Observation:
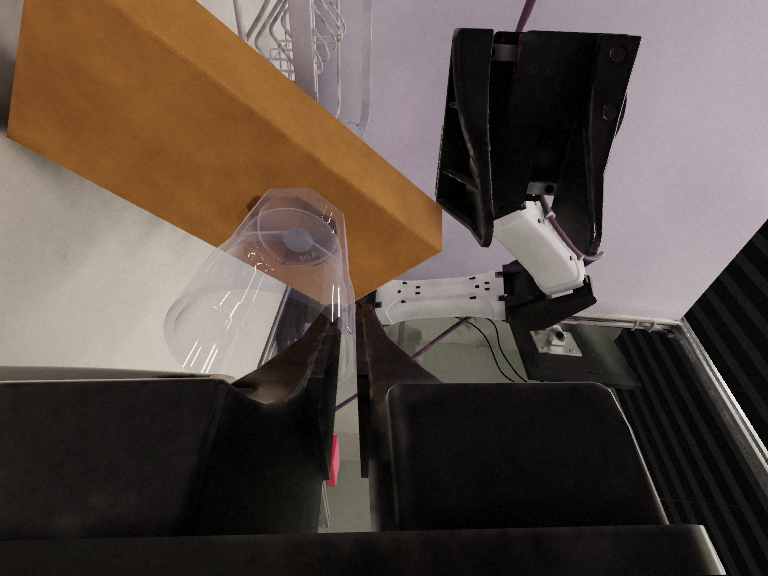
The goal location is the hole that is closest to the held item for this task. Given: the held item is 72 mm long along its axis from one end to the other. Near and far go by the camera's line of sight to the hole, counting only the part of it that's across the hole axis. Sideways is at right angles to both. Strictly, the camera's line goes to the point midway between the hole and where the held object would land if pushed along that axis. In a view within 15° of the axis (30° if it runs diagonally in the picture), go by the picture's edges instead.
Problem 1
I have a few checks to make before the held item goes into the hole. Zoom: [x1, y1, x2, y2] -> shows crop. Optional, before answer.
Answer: [150, 80, 500, 430]
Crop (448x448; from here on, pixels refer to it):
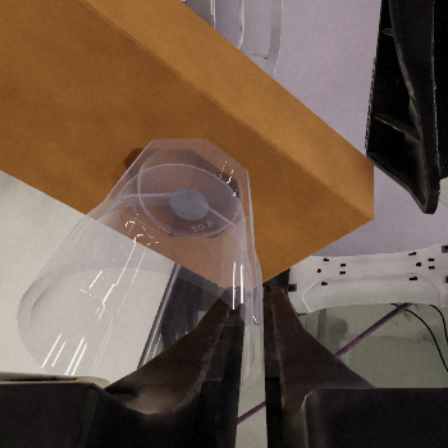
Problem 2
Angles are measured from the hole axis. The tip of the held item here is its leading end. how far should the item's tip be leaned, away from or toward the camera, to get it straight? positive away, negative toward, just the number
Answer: -12°
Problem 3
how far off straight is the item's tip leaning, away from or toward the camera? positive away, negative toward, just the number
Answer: +12°
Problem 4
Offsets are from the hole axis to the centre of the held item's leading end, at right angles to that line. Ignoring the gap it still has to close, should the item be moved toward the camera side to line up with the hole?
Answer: No
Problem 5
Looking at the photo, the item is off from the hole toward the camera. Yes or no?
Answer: Yes
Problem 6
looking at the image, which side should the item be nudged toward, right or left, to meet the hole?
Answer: left
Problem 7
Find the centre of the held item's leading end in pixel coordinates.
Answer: (190, 192)
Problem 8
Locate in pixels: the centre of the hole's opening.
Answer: (178, 197)
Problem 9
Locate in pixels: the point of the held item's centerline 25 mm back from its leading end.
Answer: (178, 235)
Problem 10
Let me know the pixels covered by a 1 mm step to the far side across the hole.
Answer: 1.6
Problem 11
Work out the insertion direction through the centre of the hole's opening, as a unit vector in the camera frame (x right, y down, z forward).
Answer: [0.08, -0.81, 0.58]
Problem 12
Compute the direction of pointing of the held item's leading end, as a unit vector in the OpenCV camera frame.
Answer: [0.01, -0.68, 0.73]
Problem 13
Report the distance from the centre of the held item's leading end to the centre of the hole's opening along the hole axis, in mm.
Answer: 7.3
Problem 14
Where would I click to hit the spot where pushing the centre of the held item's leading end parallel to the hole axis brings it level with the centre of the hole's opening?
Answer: (194, 178)
